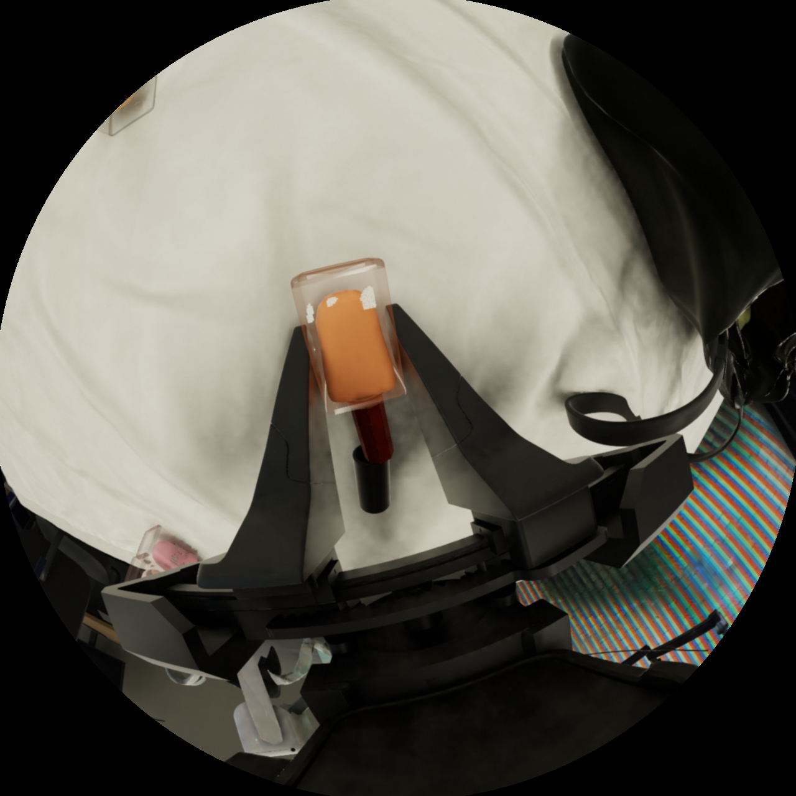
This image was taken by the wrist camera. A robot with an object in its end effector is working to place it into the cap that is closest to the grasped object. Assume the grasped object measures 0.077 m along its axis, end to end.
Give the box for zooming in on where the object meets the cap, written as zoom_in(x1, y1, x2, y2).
zoom_in(280, 330, 440, 490)
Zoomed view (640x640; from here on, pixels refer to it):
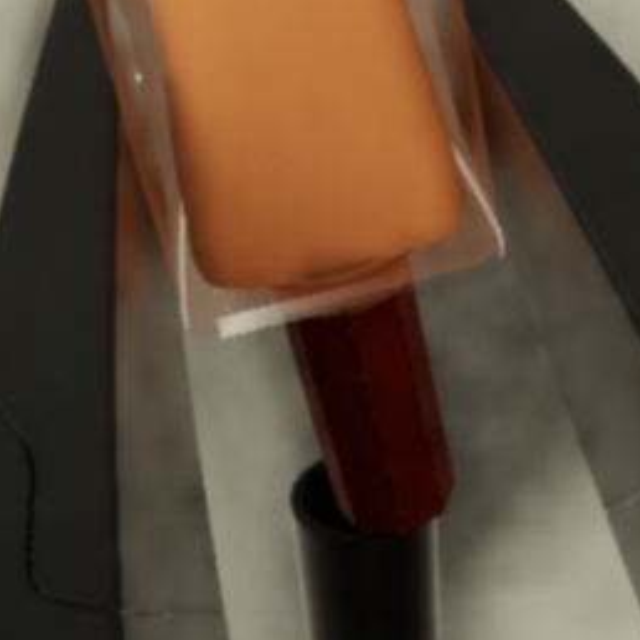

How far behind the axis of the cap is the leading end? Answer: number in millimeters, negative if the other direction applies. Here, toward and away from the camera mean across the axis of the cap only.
-6.8

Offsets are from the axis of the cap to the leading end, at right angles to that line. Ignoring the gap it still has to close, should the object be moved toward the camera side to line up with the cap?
No

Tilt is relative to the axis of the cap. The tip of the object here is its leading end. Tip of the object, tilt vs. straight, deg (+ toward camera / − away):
-2°

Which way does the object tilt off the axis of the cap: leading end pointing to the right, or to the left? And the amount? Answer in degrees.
right, 9°

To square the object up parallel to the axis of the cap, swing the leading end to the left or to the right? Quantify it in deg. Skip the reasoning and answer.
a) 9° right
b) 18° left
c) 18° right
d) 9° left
d
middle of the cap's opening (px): x=362, y=491
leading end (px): x=396, y=493
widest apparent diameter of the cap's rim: 124 px
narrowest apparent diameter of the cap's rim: 78 px
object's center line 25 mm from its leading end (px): x=347, y=299
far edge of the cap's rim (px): x=360, y=454
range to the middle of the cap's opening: 12.8 cm
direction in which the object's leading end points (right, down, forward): [0.15, 0.84, 0.51]
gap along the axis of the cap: 5.0 mm
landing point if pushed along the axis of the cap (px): x=398, y=529
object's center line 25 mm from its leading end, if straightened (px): x=387, y=288
